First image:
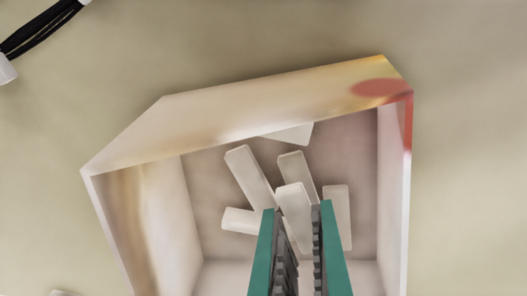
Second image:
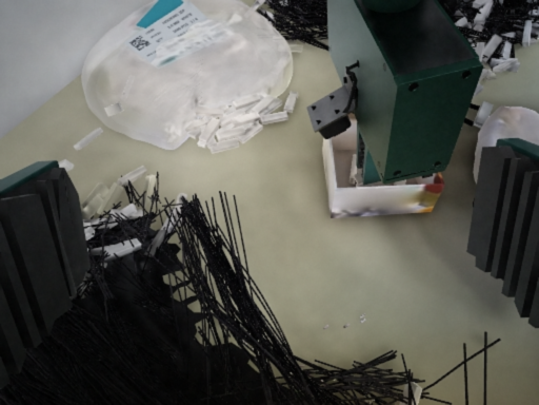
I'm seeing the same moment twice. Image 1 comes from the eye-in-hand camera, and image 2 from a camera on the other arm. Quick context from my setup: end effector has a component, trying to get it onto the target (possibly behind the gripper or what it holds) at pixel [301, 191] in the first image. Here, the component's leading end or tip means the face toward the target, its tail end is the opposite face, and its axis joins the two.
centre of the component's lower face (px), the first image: (302, 214)
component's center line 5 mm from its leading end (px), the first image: (302, 223)
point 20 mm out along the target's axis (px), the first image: (300, 221)
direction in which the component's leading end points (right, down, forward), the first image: [0.09, -0.52, 0.85]
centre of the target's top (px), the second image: (373, 183)
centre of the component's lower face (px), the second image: (371, 176)
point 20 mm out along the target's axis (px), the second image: (376, 170)
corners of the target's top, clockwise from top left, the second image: (355, 182), (385, 175), (390, 183), (360, 191)
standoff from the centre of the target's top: 11.2 mm
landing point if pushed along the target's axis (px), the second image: (369, 183)
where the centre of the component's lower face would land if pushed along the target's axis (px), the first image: (302, 198)
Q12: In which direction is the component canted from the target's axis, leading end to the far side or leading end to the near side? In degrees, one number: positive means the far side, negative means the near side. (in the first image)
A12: -5
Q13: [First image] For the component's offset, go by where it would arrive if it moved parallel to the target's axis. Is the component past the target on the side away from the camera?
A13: Yes
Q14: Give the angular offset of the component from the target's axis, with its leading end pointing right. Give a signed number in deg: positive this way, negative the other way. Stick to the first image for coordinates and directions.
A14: -1
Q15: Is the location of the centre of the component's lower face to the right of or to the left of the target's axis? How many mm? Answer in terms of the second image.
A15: 3.3 mm left
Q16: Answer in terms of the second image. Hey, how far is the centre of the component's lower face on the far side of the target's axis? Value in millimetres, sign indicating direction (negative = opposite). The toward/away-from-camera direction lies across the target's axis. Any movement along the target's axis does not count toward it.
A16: -1.7
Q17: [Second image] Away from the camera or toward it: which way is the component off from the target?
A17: toward
